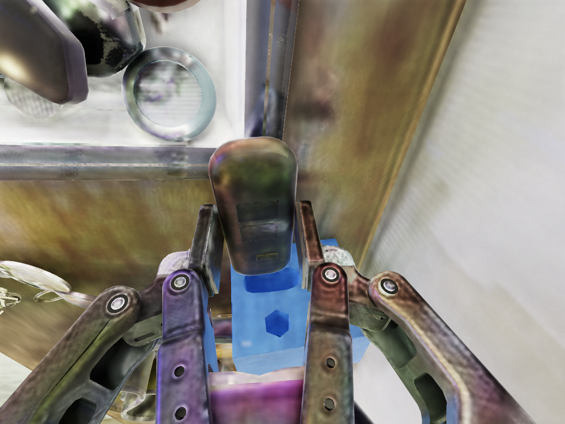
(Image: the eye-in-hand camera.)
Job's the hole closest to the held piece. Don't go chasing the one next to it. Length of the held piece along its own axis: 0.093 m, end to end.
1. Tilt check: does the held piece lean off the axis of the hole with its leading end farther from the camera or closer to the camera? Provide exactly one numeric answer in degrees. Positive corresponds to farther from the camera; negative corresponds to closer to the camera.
+6
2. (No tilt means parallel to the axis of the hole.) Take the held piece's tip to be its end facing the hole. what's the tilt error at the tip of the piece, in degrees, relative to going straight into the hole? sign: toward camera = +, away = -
-6°
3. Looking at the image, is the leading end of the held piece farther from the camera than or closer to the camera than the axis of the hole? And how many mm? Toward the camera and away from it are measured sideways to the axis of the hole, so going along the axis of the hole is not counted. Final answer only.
7.3 mm closer
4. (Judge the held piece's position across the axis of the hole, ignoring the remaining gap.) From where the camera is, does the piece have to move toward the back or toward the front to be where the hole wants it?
back
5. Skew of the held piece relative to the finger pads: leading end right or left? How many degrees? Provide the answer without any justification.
0 deg
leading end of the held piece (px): (262,268)
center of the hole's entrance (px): (271,280)
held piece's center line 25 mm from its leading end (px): (260,246)
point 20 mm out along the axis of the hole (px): (270,263)
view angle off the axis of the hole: 33 deg
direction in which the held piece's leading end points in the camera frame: [-0.01, 0.66, 0.75]
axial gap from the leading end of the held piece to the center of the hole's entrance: 25.4 mm
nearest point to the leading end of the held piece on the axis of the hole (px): (270,258)
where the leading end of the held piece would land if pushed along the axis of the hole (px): (264,290)
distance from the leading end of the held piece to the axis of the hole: 9.4 mm
